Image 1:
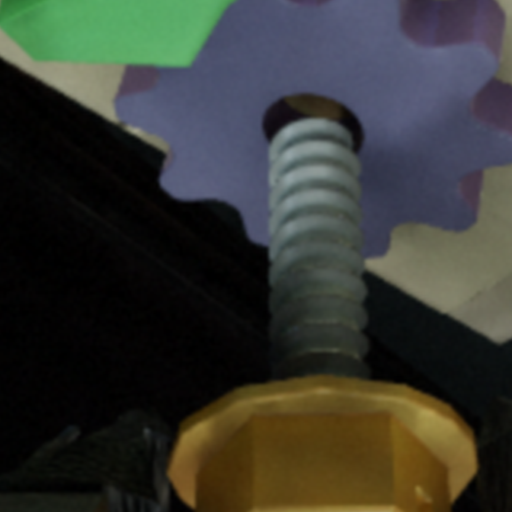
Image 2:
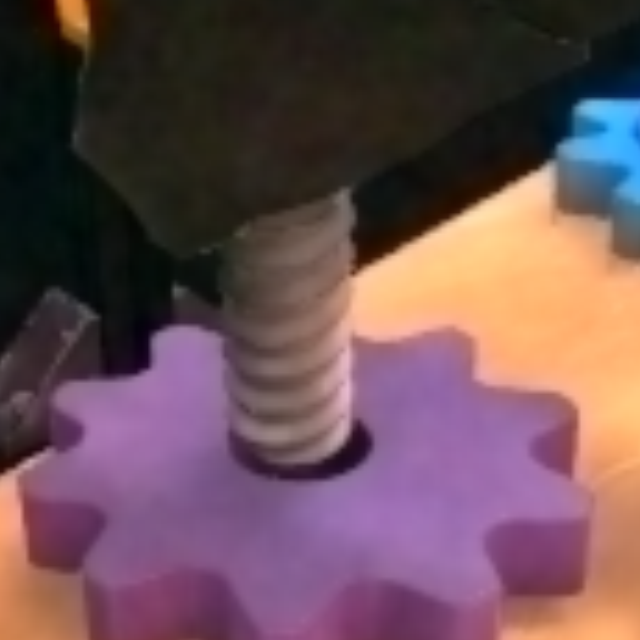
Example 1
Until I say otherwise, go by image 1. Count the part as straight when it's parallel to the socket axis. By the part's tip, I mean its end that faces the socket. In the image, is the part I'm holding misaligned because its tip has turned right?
No
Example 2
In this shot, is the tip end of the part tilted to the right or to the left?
It's tilted to the left.
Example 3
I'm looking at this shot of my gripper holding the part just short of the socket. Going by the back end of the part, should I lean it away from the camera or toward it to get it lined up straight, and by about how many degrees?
Away from the camera, 3°
